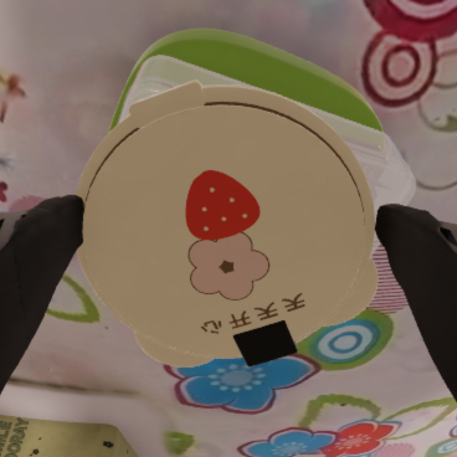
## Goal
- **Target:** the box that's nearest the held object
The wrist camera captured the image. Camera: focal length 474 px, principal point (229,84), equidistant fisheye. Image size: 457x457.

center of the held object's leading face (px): (228,243)
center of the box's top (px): (253,214)
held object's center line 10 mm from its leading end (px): (229,261)
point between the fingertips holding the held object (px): (225,234)
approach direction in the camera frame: [-0.02, -0.40, 0.92]
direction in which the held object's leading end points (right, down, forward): [-0.01, -0.15, 0.99]
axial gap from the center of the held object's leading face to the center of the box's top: 12 mm
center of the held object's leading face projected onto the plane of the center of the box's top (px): (227,214)
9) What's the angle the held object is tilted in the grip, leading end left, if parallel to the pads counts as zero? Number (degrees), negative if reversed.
0
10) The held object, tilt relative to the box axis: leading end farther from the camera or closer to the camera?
farther
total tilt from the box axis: 15 degrees
